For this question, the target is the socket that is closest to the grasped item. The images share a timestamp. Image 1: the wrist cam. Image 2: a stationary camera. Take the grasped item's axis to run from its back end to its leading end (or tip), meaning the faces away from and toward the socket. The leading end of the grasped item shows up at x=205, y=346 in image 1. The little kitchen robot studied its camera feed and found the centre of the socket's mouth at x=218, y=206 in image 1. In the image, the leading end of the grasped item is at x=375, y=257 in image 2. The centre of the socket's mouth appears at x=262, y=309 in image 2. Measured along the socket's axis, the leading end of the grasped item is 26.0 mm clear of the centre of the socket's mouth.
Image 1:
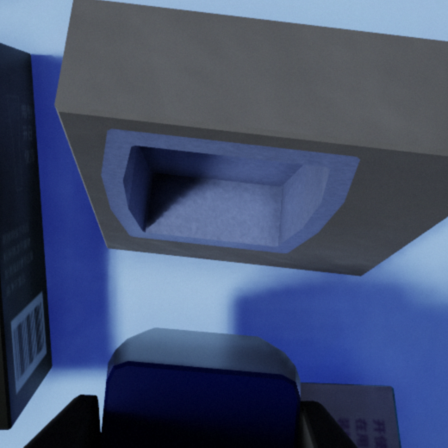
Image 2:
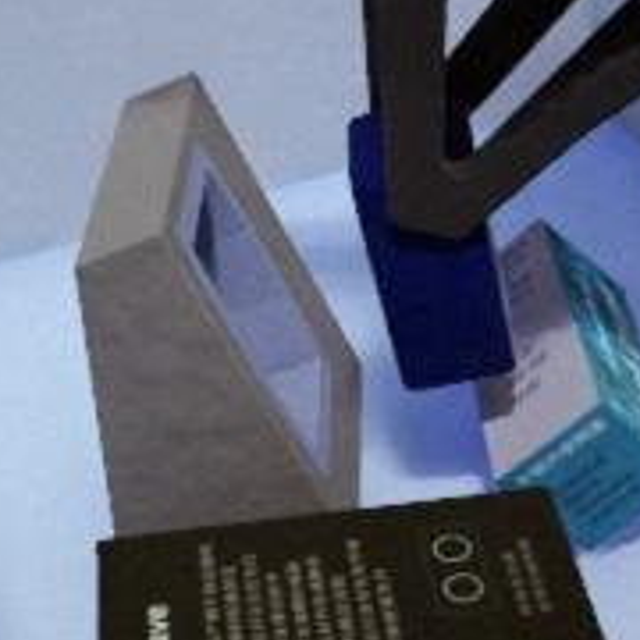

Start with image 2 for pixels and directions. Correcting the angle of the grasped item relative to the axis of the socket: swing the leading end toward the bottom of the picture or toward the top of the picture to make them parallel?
down
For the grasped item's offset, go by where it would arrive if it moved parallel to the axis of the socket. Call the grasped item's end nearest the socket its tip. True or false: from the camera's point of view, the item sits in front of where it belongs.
True
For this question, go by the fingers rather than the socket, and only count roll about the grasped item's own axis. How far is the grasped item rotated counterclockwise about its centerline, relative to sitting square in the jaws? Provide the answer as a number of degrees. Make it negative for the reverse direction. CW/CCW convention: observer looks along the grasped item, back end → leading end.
-1
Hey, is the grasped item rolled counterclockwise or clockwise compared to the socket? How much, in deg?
counterclockwise, 2°
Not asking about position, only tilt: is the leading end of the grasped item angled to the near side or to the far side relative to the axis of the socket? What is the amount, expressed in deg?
near side, 7°
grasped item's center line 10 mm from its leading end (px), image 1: x=200, y=404
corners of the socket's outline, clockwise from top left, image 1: x=115, y=143, x=346, y=169, x=287, y=248, x=132, y=230
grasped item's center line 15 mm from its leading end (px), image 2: x=449, y=242
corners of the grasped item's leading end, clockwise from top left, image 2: x=345, y=112, x=397, y=310, x=404, y=400, x=348, y=193
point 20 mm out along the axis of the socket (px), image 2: x=351, y=275
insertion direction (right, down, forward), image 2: [-0.91, 0.35, 0.23]
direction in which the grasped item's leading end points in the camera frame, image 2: [-0.97, 0.19, 0.11]
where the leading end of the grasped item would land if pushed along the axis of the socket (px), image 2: x=257, y=301
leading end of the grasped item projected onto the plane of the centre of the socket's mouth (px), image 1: x=220, y=203
